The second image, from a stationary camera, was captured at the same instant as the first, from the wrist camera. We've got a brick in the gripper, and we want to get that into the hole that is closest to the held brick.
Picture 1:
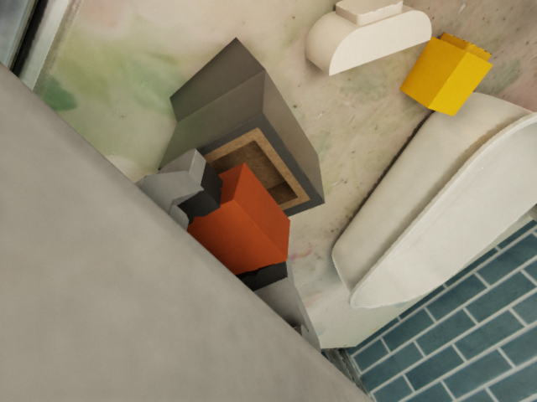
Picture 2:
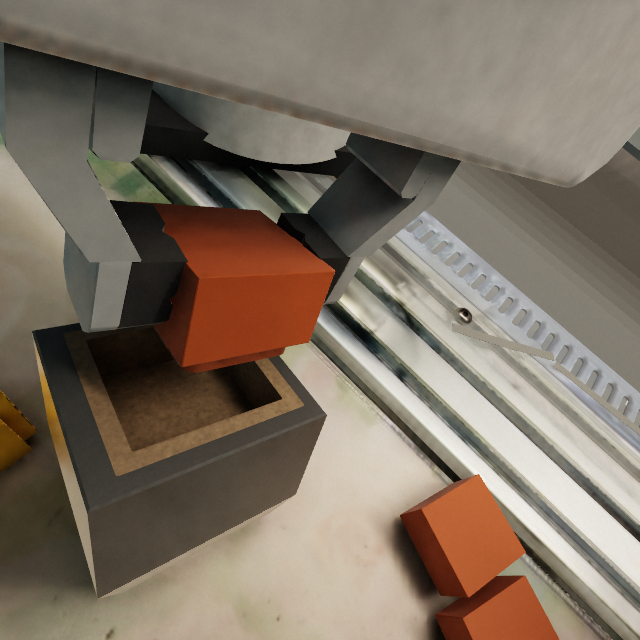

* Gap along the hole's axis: 0.013 m
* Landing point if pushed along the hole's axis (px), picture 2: [208, 370]
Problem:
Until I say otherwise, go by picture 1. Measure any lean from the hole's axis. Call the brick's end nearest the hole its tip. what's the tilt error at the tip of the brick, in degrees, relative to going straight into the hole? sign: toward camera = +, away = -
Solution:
-3°
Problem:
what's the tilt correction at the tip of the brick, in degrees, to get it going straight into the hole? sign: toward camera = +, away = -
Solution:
+3°
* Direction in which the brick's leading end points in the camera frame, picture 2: [-0.31, 0.82, 0.48]
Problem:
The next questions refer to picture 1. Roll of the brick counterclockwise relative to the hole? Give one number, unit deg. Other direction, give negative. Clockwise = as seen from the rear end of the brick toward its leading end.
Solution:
1
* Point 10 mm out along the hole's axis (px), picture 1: [241, 203]
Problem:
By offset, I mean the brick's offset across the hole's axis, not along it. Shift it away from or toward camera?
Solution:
Away
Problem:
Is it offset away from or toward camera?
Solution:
Toward
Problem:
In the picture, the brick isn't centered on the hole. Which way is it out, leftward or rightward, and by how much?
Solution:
Leftward, 2 mm
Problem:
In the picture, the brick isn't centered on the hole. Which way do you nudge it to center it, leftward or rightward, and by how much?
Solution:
Rightward, 2 mm
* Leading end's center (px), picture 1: [237, 199]
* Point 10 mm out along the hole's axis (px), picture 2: [187, 339]
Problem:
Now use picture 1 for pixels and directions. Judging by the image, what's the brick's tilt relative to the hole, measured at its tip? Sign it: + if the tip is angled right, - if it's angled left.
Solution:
6°
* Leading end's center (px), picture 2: [214, 330]
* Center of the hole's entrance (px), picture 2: [184, 369]
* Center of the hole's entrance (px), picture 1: [243, 186]
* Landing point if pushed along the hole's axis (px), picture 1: [240, 177]
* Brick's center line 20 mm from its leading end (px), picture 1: [226, 236]
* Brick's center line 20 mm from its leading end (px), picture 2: [231, 254]
